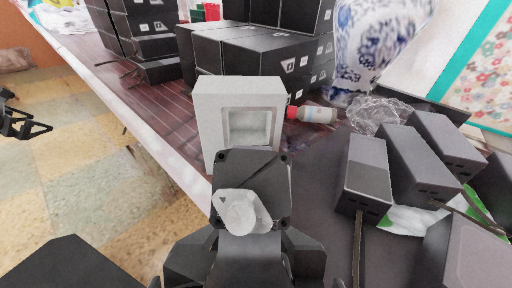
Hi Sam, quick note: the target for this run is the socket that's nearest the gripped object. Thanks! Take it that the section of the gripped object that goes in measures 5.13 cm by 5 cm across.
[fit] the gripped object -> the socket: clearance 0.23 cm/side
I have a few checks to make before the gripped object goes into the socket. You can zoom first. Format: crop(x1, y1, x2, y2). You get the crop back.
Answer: crop(150, 70, 280, 200)
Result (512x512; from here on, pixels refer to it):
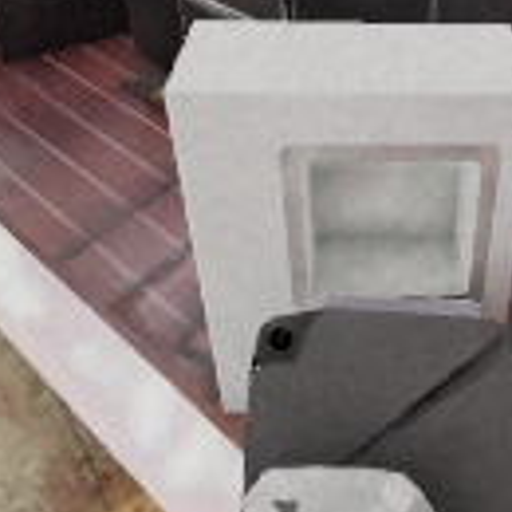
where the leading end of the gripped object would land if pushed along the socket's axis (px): (394, 315)
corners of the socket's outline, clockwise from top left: (299, 160), (482, 160), (467, 295), (308, 298)
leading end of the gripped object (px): (397, 344)
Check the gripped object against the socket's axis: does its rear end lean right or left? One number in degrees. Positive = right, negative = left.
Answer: -4
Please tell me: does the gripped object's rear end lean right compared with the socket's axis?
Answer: no
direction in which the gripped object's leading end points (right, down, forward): [0.00, -0.71, 0.71]
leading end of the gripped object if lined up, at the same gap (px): (392, 261)
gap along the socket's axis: 15 mm
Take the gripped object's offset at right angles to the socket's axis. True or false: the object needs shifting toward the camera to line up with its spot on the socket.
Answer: True
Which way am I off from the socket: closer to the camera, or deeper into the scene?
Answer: Deeper into the scene.
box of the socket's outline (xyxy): [299, 160, 482, 298]
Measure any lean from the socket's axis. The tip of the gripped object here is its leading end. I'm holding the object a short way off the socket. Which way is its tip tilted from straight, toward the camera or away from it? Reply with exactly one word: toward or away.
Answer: toward
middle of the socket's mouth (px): (390, 233)
